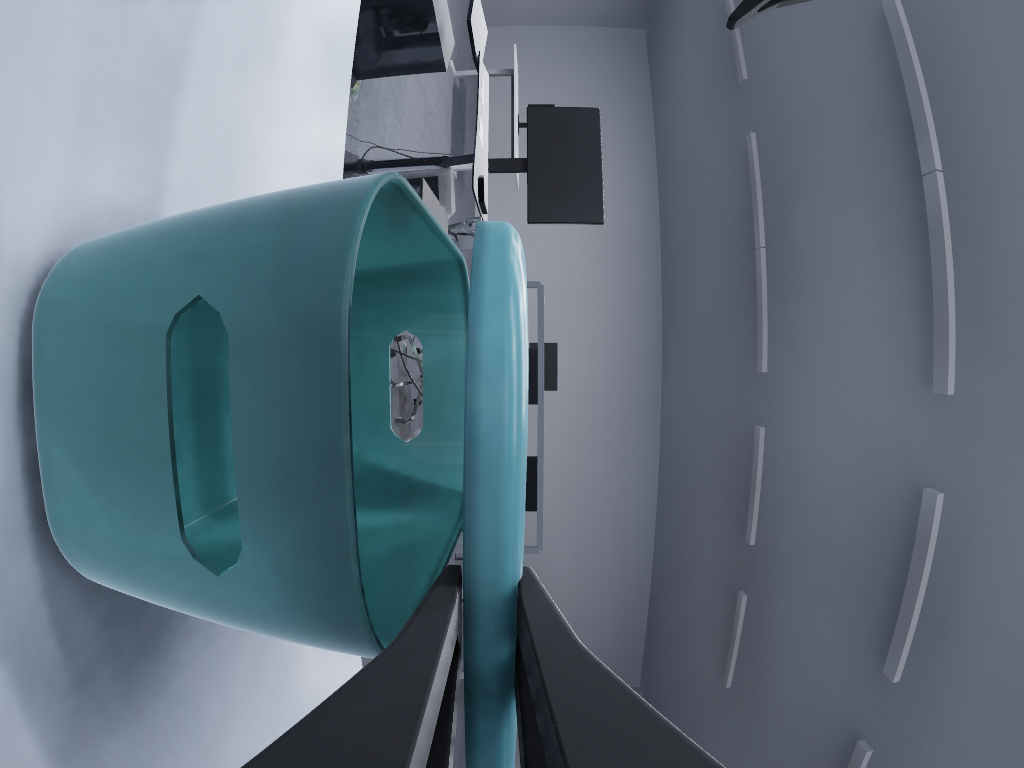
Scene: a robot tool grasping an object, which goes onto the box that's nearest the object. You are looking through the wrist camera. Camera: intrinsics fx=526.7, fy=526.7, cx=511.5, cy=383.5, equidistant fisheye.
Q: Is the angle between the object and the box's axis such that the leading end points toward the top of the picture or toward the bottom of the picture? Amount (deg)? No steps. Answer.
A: Up, 0.7 degrees
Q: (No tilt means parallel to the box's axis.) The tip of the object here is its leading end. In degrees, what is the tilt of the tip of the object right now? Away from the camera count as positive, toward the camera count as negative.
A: -5.0°
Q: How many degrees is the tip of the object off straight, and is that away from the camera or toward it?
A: 5.0°, toward the camera
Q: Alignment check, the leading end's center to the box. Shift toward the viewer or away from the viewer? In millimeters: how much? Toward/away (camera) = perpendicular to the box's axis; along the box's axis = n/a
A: Hard to tell from this view: somewhere between 21.0 mm away and 32.0 mm away. I'd look again from closer, or from another side.
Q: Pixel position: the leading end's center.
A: (478, 476)
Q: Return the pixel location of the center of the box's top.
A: (441, 403)
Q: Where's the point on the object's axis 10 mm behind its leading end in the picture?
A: (501, 477)
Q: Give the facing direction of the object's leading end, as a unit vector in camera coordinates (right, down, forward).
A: [-1.00, -0.02, -0.04]
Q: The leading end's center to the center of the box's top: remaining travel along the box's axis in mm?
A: 20.5 mm
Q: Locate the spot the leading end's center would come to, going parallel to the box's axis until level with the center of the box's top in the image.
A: (430, 475)
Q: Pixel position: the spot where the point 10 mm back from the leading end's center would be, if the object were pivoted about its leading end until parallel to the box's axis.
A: (501, 477)
